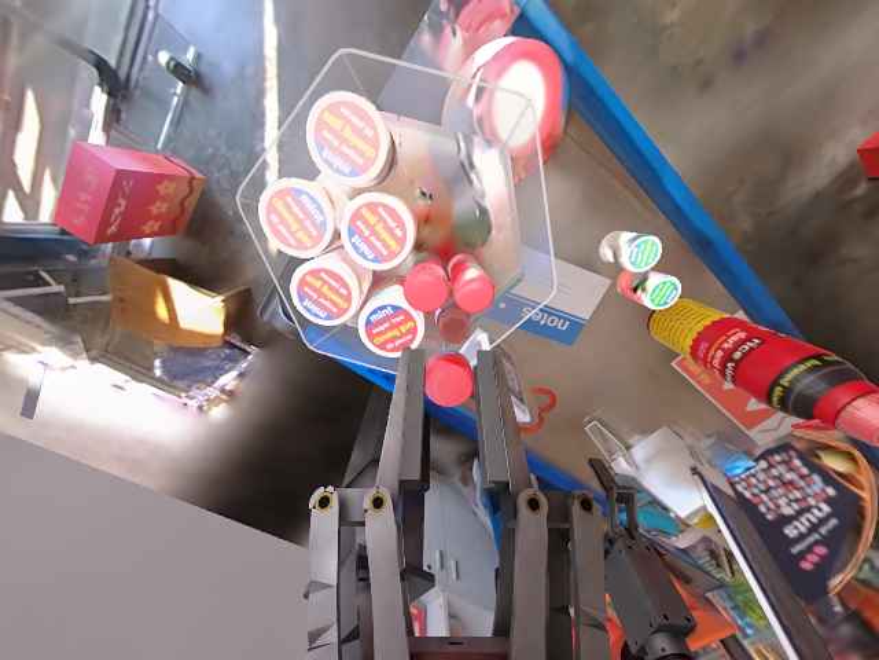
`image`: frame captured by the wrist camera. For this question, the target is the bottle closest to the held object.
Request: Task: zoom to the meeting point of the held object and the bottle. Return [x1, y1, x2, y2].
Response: [370, 300, 510, 440]
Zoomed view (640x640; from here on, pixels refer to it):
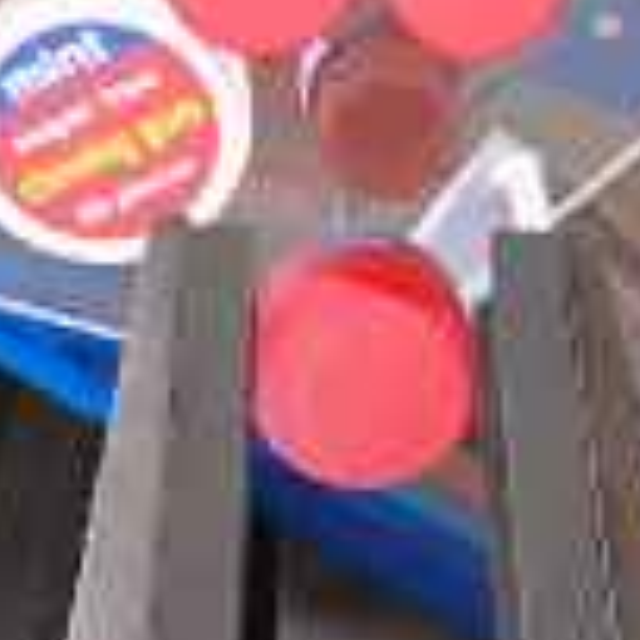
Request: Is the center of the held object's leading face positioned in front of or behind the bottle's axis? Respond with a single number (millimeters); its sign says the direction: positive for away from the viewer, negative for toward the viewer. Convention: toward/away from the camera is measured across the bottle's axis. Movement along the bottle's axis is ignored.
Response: 8
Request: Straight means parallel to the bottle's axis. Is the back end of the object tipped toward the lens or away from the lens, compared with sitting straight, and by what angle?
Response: Toward the lens, 10°
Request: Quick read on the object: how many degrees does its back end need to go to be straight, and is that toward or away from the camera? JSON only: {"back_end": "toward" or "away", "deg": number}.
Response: {"back_end": "away", "deg": 10}
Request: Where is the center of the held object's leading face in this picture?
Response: (359, 329)
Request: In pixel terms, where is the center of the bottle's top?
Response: (391, 140)
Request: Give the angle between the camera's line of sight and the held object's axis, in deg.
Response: 22°
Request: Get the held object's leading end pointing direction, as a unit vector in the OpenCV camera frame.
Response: [-0.01, -0.24, 0.97]
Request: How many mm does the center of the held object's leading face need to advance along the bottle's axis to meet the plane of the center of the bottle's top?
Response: 41 mm
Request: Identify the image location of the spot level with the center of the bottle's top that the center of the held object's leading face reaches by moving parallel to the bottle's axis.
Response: (345, 192)
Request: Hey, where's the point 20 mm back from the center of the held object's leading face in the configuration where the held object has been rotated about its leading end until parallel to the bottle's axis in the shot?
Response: (368, 419)
